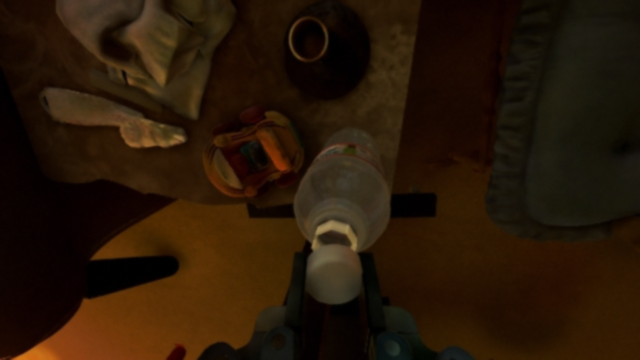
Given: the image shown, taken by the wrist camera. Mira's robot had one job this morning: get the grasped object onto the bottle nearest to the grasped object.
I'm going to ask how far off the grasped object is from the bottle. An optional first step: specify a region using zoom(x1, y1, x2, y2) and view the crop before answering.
zoom(290, 210, 400, 320)
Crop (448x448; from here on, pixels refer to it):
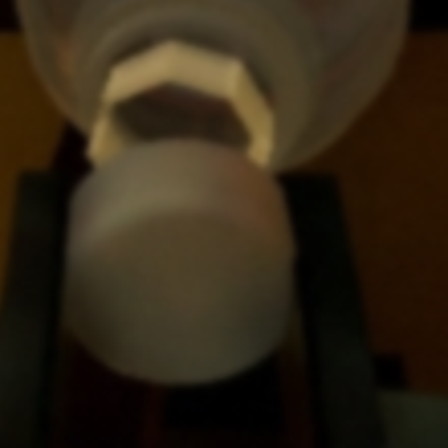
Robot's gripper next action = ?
Swing the grasped object's tail end 8 deg left, pivoting on its leading end. Shift the grasped object 1.9 mm left and 8.5 mm toward the camera. Then push it straight on.
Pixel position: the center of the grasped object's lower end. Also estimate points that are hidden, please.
[178, 234]
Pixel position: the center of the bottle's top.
[177, 151]
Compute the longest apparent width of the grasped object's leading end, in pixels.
231 px
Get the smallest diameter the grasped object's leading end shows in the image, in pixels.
184 px
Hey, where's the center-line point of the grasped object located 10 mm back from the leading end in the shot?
[181, 294]
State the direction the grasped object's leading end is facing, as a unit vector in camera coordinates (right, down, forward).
[0.02, -0.37, 0.93]
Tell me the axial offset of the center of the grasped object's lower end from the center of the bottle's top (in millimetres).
4.6 mm
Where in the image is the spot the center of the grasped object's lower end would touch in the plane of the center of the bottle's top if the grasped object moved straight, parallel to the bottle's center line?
[182, 209]
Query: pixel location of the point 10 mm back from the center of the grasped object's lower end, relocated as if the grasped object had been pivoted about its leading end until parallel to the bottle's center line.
[168, 293]
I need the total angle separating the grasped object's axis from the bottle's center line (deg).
8 deg
